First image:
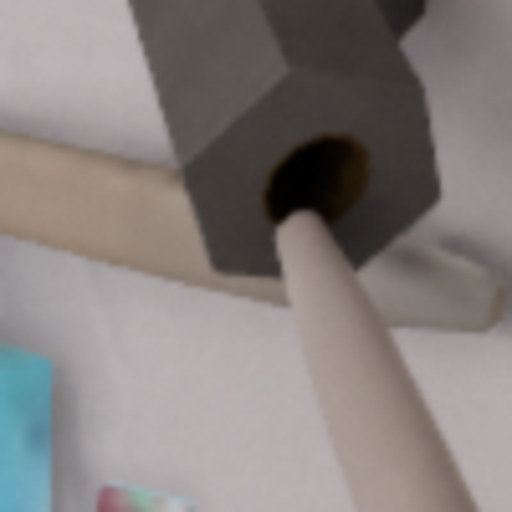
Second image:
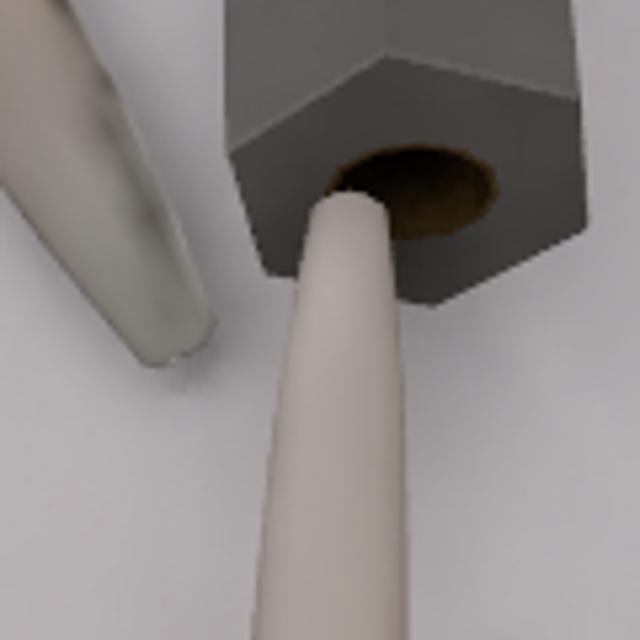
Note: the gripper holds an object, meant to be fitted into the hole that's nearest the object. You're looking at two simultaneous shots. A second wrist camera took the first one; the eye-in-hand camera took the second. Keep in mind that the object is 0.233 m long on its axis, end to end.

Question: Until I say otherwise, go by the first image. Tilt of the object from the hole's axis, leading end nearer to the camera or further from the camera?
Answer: nearer
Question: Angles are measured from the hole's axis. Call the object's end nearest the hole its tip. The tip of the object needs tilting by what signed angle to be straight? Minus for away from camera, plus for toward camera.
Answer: -6°
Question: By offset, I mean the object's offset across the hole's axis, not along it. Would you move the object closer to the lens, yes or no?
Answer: Yes
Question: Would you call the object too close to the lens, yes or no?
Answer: No
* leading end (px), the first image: (295, 224)
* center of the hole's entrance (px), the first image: (316, 184)
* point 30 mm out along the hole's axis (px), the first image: (381, 332)
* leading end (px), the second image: (349, 202)
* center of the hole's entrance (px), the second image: (412, 193)
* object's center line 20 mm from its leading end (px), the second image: (342, 381)
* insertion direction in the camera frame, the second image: [0.00, -0.92, 0.40]
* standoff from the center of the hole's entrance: 1.2 mm
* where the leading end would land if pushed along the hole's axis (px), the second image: (349, 192)
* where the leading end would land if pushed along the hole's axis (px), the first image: (293, 219)
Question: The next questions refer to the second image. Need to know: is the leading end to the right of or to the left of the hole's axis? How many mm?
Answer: 6.2 mm left
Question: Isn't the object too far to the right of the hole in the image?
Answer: No
